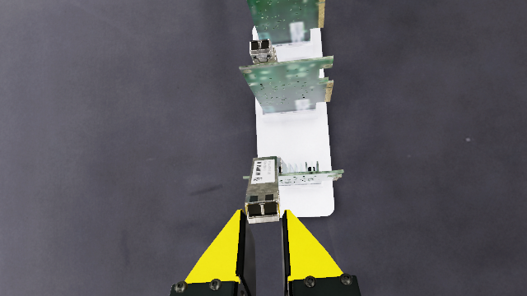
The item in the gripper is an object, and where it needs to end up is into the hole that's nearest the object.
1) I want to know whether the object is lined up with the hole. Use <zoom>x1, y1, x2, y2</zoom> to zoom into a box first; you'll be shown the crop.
<zoom>200, 90, 330, 220</zoom>
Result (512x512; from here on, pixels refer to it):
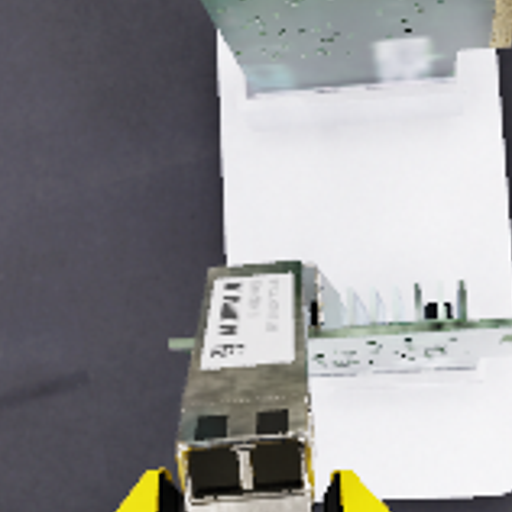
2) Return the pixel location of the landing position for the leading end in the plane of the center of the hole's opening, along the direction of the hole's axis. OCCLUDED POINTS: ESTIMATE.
(274, 301)
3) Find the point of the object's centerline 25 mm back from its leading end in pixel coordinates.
(253, 355)
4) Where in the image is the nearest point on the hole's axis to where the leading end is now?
(257, 287)
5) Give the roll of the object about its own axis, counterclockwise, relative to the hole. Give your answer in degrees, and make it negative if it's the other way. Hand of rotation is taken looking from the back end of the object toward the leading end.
1
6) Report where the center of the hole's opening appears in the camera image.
(273, 299)
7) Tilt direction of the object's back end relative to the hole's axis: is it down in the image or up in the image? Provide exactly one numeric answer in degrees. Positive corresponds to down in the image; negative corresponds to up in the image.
26
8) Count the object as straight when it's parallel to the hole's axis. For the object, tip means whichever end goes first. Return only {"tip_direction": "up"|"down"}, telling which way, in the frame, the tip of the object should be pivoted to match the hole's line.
{"tip_direction": "down"}
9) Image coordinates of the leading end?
(257, 289)
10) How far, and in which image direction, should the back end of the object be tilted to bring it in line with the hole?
6° to the left
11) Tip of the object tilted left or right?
Left
